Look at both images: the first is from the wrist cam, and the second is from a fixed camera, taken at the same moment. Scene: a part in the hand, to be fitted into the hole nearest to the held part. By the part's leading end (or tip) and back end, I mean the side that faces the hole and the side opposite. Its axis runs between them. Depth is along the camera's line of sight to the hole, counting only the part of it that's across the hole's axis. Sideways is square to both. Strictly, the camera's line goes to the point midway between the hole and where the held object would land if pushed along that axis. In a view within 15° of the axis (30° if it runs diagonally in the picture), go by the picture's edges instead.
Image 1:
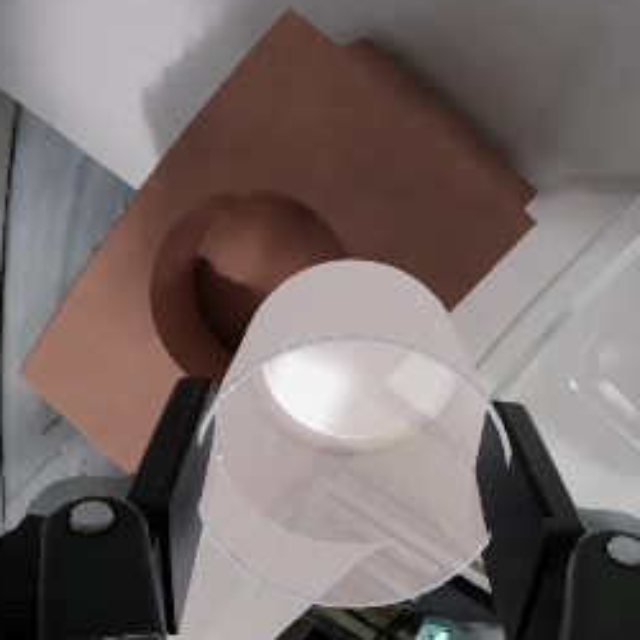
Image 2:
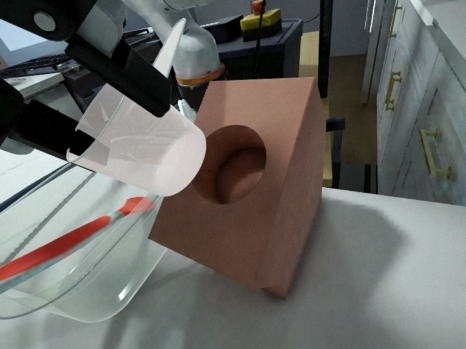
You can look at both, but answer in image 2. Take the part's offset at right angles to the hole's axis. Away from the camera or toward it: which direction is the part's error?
Away from the camera.
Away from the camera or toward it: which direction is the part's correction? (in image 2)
Toward the camera.
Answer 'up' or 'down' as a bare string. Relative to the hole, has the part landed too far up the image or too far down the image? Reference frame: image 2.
down
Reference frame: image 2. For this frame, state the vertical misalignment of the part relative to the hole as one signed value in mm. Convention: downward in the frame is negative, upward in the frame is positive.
-14.1 mm
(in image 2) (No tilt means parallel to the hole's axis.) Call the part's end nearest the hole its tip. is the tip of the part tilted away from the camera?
no
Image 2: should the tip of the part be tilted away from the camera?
yes
